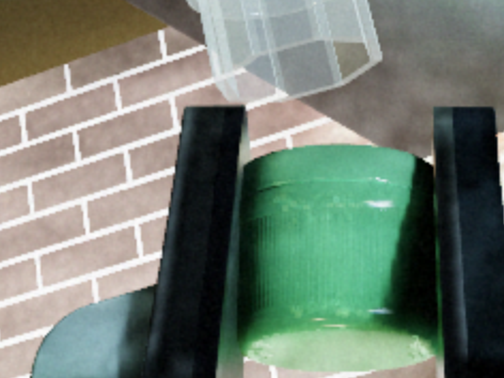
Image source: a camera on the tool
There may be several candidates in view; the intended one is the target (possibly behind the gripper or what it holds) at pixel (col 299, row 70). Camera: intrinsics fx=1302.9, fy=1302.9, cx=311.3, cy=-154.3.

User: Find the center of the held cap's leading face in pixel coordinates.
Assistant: (337, 179)
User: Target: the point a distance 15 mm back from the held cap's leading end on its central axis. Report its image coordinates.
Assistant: (338, 307)
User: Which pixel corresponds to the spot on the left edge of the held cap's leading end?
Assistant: (234, 182)
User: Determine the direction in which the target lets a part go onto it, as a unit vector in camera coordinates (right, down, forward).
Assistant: [-0.22, -0.85, 0.48]
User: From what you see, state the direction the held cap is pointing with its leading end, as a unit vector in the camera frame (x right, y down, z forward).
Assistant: [0.00, -0.83, 0.55]
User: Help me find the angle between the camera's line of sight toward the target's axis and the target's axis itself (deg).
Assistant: 71°
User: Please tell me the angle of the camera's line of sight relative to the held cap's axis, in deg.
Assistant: 71°
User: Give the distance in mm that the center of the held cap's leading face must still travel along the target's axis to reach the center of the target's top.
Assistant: 11.3 mm
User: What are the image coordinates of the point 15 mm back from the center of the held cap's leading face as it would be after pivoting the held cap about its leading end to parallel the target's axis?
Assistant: (367, 306)
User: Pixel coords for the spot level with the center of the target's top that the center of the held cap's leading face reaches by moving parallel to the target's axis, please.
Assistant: (316, 91)
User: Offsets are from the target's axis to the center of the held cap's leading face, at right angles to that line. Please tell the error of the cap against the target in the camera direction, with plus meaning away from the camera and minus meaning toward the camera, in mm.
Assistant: +9.2 mm
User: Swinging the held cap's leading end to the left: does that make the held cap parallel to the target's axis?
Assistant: yes
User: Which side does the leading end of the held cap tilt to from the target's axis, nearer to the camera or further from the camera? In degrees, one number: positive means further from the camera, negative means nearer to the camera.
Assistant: 5
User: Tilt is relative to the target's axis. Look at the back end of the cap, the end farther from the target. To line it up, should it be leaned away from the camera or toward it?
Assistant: Away
